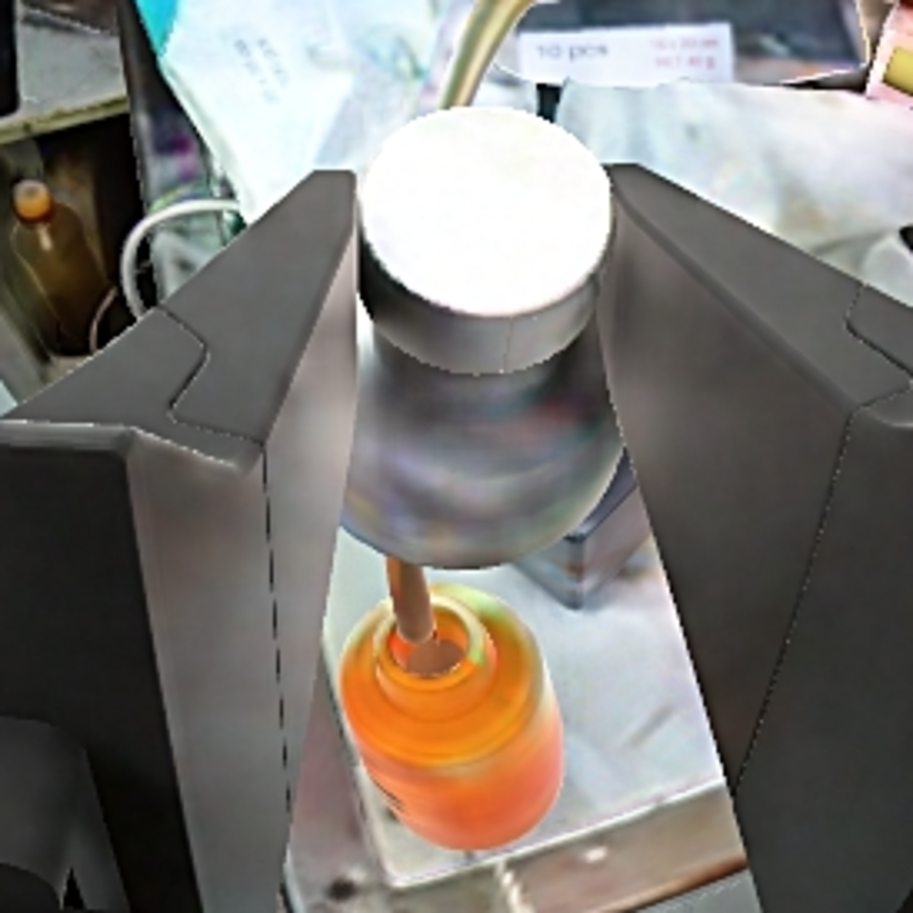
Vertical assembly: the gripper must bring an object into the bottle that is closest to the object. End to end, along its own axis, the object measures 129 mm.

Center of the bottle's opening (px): (428, 640)
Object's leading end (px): (415, 627)
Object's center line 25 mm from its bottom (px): (421, 583)
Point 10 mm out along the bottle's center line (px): (422, 621)
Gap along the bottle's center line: 14.5 mm
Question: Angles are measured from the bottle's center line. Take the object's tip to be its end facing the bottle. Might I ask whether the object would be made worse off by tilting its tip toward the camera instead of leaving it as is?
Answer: No
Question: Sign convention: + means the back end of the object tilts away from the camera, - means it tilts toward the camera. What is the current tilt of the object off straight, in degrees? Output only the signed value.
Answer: -7.5
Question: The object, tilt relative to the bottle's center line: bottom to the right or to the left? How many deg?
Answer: Left, 7.2°
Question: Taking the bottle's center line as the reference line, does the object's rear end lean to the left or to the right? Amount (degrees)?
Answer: Right, 7.2°
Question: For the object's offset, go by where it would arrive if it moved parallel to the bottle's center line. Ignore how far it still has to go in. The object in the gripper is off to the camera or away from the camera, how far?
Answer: To the camera, 2.6 mm.
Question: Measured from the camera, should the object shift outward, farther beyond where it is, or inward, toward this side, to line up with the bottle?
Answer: Outward
